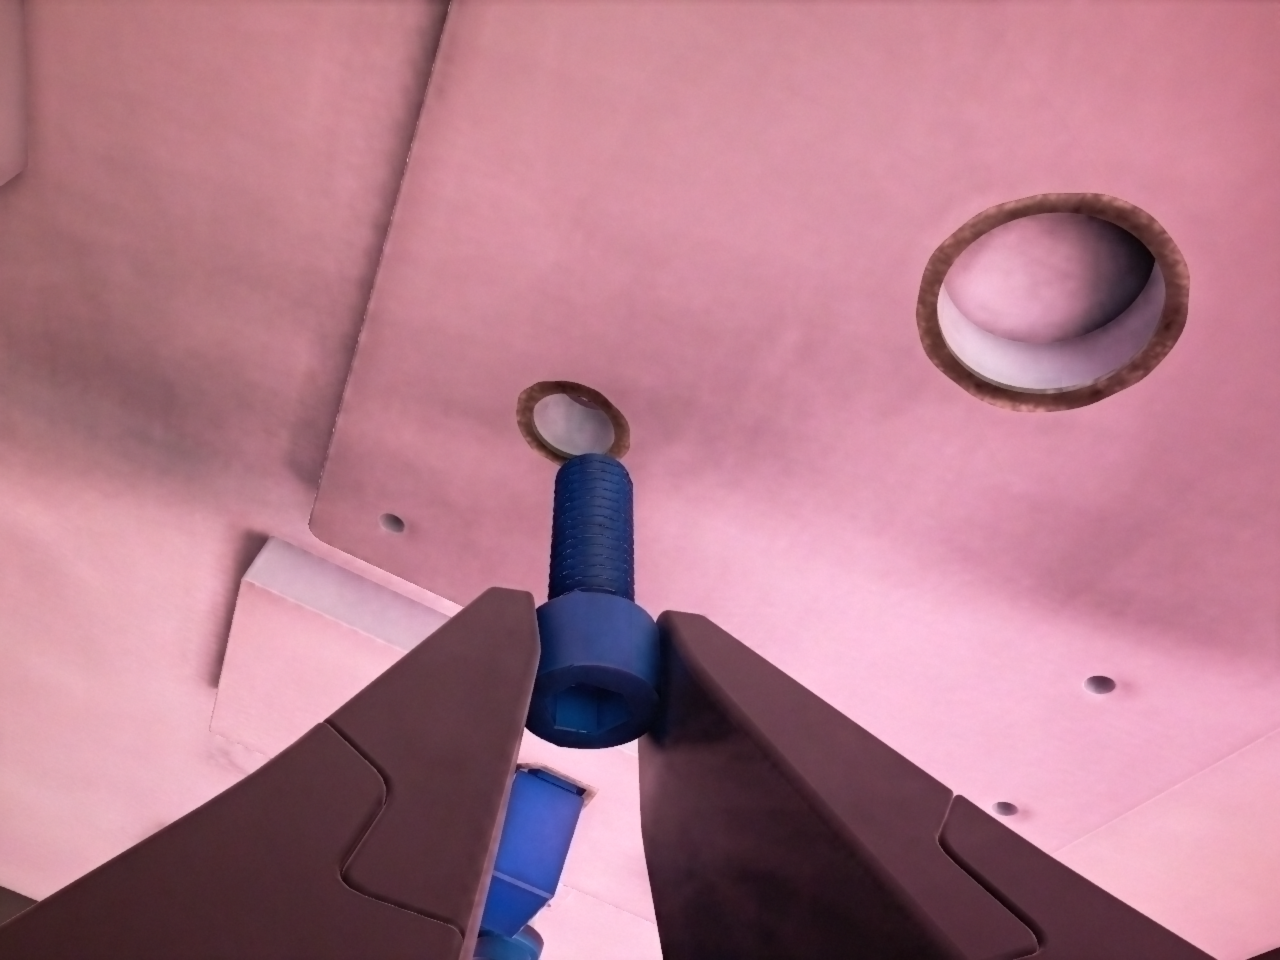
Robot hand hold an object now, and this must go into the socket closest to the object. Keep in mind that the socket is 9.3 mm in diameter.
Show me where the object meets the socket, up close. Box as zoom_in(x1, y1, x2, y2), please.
zoom_in(350, 310, 830, 790)
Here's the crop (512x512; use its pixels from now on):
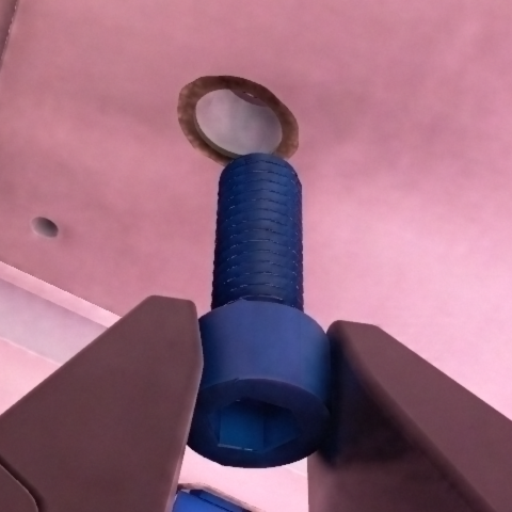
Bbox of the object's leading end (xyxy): [218, 152, 301, 213]
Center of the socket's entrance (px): (237,125)
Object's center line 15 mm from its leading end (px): (257,302)
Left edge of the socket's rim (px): (194,107)
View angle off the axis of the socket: 44.3 degrees
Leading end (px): (260,183)
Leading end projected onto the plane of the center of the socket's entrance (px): (279,134)
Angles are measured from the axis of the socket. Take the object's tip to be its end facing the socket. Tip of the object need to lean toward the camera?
Yes
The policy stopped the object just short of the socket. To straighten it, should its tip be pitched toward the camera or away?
Its tip should be pitched toward the camera.
